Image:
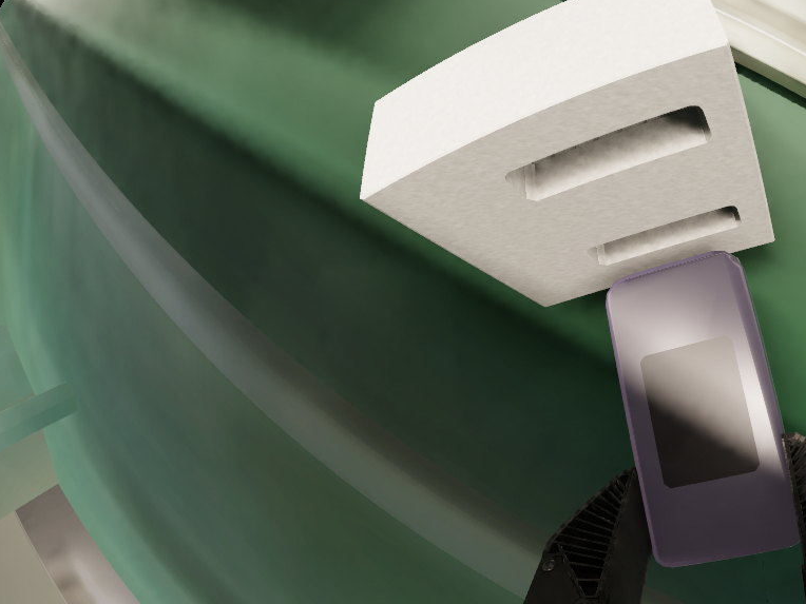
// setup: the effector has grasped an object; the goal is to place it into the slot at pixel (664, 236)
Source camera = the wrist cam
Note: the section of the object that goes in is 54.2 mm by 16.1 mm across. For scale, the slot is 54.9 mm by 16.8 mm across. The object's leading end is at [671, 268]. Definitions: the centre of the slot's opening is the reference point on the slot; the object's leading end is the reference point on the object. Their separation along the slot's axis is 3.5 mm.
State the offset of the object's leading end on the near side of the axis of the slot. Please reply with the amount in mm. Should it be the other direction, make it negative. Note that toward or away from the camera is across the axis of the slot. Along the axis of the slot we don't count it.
-20
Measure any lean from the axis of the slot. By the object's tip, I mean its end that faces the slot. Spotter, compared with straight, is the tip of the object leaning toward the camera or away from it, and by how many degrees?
Toward the camera, 3°
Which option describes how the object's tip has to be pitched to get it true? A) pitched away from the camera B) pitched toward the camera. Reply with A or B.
A
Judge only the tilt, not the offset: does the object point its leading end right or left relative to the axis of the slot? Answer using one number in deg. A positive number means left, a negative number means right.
1
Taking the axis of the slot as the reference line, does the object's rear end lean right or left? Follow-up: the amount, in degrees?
Right, 1 degree
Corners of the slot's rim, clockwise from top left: [583, 250], [735, 203], [742, 225], [602, 266]
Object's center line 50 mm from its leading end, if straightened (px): [696, 394]
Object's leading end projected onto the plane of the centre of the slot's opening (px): [669, 260]
